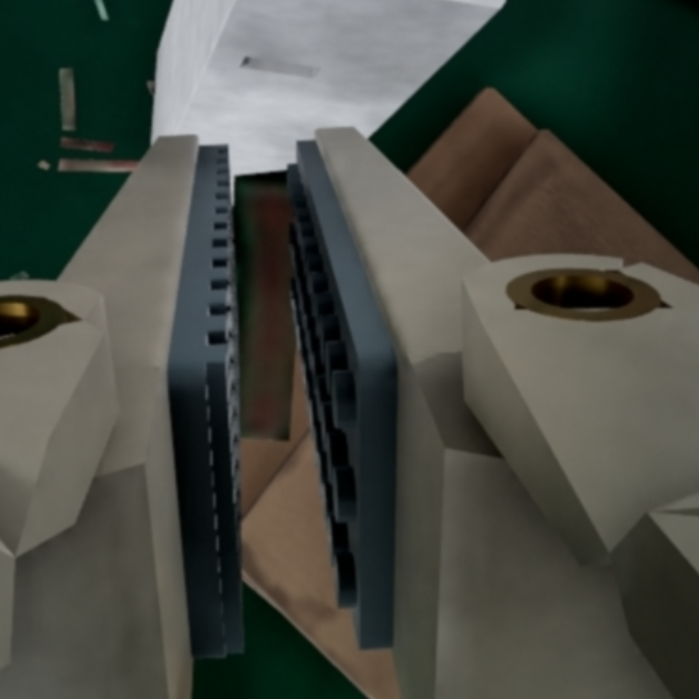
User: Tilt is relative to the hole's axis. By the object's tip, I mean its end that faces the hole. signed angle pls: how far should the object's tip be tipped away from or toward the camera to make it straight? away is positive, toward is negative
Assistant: +6°
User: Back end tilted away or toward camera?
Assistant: away
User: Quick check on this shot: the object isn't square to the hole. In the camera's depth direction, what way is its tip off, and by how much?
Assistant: Toward the camera, 6°
